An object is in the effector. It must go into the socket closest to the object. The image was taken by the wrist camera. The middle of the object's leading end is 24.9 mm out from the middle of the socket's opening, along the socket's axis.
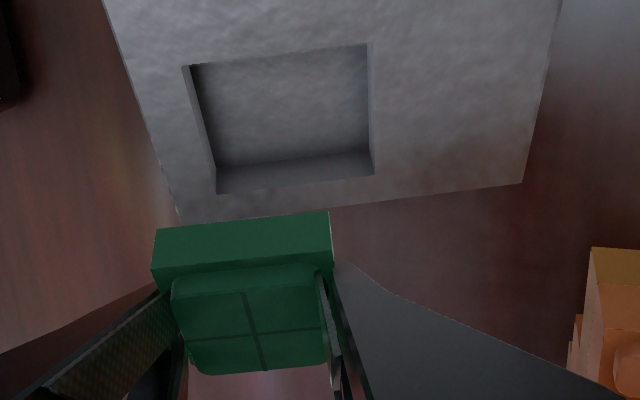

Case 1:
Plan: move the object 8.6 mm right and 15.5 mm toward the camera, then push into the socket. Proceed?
No. Swing the object's rear end 2.9° right and 3.3° away from the camera, pivoting on its leading end. Then make that move, and guide it straight in.

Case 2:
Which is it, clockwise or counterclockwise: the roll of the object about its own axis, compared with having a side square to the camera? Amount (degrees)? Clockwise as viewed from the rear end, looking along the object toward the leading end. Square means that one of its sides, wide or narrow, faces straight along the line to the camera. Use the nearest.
9.7° counterclockwise
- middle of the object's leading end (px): [255, 273]
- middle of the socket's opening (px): [287, 125]
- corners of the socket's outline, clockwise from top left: [180, 65], [373, 42], [375, 174], [216, 195]
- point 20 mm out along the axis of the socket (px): [295, 198]
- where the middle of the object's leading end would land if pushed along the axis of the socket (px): [250, 181]
